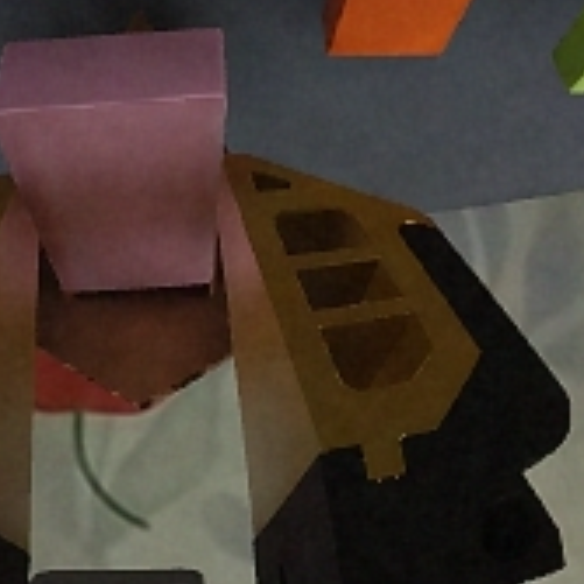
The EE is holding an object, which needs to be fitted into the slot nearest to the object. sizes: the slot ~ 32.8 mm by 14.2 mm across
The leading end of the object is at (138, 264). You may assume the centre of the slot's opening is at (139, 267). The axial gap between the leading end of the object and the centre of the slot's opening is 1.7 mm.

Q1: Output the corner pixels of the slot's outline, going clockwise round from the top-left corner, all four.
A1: (64, 235), (215, 233), (217, 297), (61, 298)
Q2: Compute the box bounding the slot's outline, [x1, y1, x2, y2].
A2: [61, 233, 217, 298]
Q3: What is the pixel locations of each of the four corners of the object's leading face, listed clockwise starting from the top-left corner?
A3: (65, 241), (209, 233), (214, 286), (64, 294)
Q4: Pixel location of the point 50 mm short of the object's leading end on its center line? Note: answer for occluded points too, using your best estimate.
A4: (117, 122)
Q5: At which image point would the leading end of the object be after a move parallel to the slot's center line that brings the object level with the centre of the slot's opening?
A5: (138, 266)
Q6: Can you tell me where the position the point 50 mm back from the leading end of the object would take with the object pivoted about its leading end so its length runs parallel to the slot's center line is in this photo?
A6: (123, 176)
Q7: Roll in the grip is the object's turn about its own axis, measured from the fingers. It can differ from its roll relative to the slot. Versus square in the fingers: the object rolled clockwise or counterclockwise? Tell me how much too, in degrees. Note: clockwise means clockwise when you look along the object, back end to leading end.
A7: 0°
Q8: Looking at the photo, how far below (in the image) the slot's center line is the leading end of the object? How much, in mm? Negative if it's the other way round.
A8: -0.2
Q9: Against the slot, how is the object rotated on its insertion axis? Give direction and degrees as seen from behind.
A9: Anticlockwise 2°
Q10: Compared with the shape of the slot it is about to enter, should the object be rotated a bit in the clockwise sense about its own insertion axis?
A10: Yes
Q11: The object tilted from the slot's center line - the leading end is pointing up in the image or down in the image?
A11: Down
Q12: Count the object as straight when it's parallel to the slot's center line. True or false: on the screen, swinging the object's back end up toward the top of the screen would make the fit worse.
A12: True
